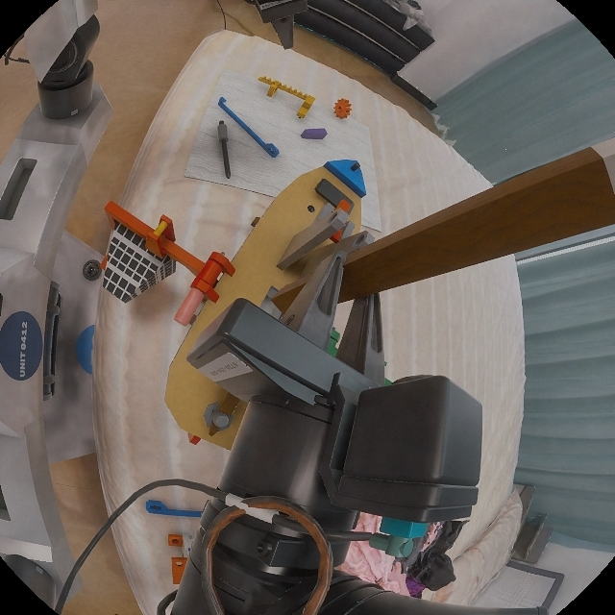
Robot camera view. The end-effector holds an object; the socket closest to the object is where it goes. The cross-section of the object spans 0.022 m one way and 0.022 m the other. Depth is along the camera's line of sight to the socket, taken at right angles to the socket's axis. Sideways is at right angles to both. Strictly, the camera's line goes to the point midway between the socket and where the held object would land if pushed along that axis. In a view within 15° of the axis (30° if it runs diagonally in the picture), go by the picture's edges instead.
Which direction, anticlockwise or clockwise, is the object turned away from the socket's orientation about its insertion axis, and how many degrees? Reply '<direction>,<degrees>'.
clockwise,16
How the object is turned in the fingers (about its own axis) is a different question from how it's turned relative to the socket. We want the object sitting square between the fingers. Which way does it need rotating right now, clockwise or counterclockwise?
It needs rotating counterclockwise, by 15°.
